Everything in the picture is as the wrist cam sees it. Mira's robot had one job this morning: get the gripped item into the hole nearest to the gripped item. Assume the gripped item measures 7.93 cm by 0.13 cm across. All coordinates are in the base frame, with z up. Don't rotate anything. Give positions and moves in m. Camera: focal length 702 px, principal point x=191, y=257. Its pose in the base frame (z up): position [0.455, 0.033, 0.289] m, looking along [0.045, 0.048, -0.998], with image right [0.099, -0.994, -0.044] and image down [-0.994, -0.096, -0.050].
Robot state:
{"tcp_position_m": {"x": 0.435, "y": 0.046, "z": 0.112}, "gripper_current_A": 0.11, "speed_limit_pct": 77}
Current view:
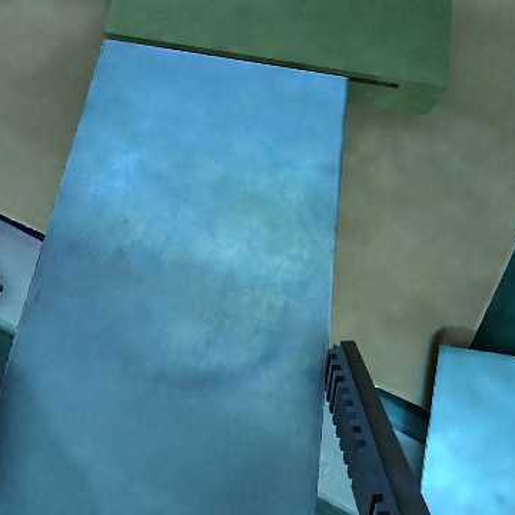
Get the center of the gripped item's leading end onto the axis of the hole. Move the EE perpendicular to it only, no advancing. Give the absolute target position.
{"x": 0.433, "y": 0.030, "z": 0.107}
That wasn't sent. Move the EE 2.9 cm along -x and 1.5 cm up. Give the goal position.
{"x": 0.406, "y": 0.046, "z": 0.127}
